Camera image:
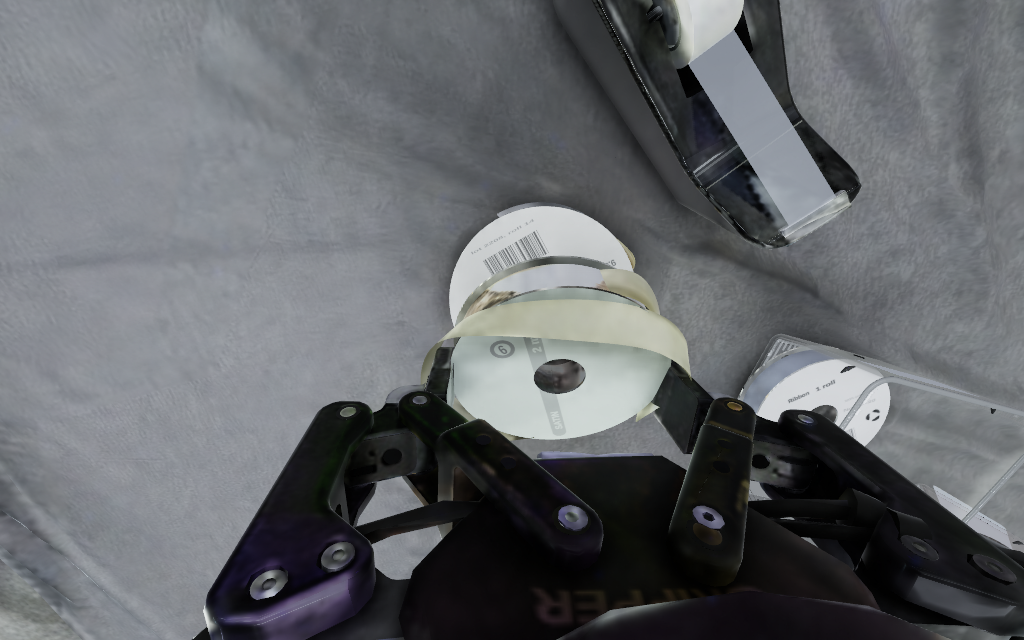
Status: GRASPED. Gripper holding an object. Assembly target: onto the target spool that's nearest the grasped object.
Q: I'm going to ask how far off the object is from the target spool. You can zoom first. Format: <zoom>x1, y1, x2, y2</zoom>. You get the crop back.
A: <zoom>360, 100, 730, 470</zoom>
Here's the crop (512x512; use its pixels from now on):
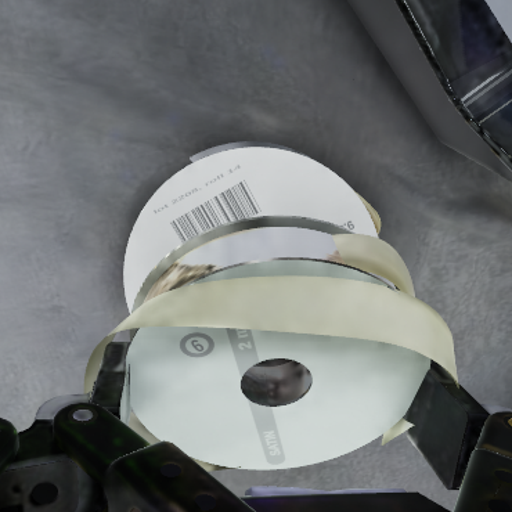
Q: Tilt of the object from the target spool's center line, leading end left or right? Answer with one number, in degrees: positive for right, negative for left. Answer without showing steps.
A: +7
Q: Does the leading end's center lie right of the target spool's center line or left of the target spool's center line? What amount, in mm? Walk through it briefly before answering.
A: Leading end at [268, 334], target spool at [253, 282]
Gap along the axis ≈ 45.9 mm
Pushed straight on, it lands at [251, 283]
Its miss has a component of 2.3 px left
Scale that way ≈ 2.64 px/mm
Offset = 2.3 / 2.64 = 0.9 mm
Answer: left, 0.9 mm
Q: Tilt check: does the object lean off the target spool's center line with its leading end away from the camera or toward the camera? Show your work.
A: If it were straight, the object would be seen about 26° from end-on
It's seen about 44° from end-on
Its back end leans 44 - 26 = 18° away from the camera, so its leading end points toward the camera
Answer: toward
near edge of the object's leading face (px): [224, 223]
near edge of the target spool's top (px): [210, 154]
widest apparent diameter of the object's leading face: 279 px
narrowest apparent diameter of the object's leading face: 203 px
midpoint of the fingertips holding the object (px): [263, 360]
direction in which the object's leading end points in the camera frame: [-0.03, -0.64, 0.77]
